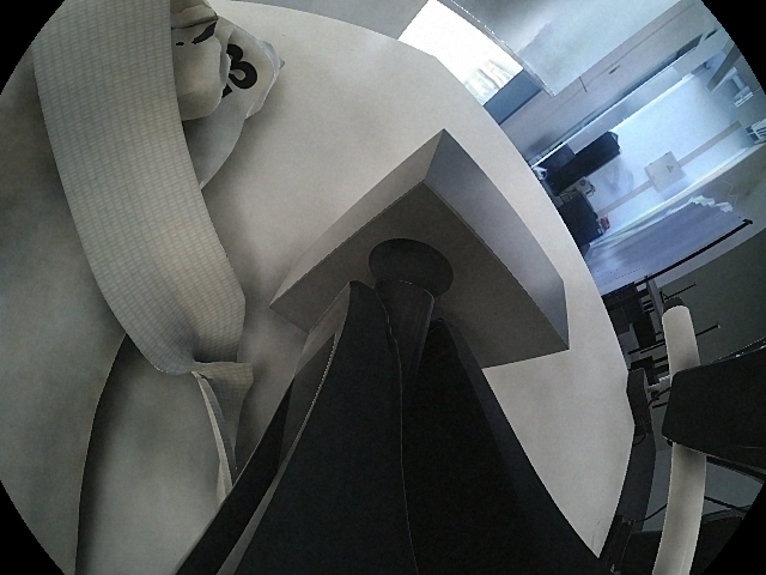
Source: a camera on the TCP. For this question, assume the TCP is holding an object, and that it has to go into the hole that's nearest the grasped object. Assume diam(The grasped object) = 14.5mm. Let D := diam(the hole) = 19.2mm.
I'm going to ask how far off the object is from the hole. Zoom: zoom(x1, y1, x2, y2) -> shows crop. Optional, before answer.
zoom(310, 210, 480, 380)
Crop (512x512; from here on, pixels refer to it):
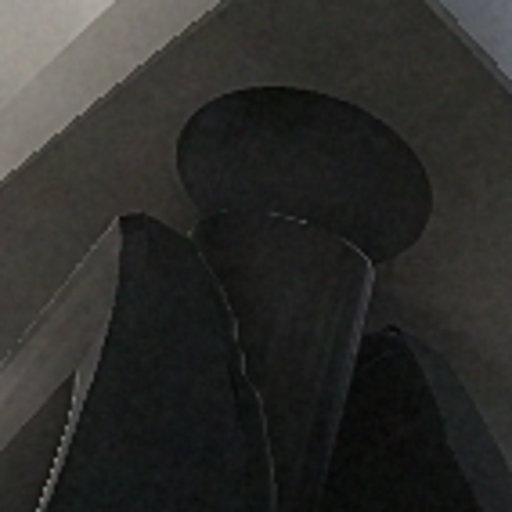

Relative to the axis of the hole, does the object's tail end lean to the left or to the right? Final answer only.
right

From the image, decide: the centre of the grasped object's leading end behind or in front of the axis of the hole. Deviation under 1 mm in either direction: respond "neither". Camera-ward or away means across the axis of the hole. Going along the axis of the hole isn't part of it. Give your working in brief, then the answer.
Leading end at [282, 258], hole at [301, 187]
Gap along the axis ≈ 3.1 mm
Pushed straight in, it lands at [291, 227]
Its miss has a component of 41.3 px away from the viewer
Scale that way ≈ 8.37 px/mm
Offset = 41.3 / 8.37 = 4.9 mm
Answer: behind

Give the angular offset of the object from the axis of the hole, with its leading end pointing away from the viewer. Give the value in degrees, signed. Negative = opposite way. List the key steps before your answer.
If it were straight, the object would be seen about 54° from end-on
It's seen about 66° from end-on
Its tail end leans 66 - 54 = 12° away from the viewer, so its leading end points toward the viewer
Answer: -12

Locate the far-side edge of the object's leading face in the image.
[270, 292]

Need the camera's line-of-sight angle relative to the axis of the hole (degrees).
50

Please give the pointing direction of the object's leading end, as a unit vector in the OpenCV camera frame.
[0.27, -0.87, 0.42]

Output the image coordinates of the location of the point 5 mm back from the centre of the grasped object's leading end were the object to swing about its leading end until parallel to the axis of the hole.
[264, 311]
